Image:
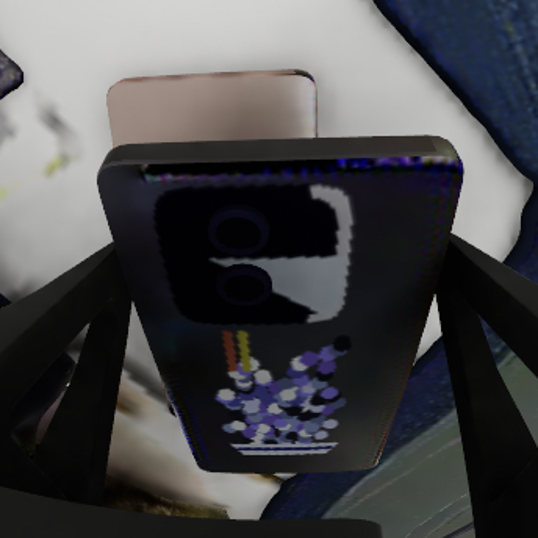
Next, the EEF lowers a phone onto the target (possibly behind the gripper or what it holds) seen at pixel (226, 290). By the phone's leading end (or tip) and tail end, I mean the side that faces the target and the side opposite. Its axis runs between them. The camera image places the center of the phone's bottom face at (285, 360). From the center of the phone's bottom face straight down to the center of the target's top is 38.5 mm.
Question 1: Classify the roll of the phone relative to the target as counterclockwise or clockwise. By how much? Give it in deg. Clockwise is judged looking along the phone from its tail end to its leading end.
0°
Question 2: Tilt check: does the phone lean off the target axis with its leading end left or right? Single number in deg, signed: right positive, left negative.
-1
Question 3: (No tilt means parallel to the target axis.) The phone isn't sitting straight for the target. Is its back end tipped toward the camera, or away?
Away
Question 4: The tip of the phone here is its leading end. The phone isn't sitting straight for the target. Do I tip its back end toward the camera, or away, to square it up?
Toward
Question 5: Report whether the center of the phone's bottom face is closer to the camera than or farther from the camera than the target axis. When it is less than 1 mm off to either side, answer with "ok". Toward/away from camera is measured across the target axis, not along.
Closer
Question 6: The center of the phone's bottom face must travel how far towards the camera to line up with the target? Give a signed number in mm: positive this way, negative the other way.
-3
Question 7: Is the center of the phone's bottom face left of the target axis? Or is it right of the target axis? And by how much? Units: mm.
22 mm right
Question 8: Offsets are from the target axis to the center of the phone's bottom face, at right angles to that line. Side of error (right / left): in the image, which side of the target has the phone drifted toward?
Right
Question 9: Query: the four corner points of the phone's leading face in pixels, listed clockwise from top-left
(100, 142), (457, 131), (374, 452), (201, 455)
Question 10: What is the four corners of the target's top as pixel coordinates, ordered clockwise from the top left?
(102, 84), (317, 73), (315, 420), (170, 419)
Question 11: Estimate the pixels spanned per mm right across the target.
2.6
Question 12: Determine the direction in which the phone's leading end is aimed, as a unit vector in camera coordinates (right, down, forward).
[0.02, -0.54, 0.84]
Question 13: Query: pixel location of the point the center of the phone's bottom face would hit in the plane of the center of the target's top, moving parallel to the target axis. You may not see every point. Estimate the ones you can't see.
(284, 289)
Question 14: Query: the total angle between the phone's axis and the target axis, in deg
12
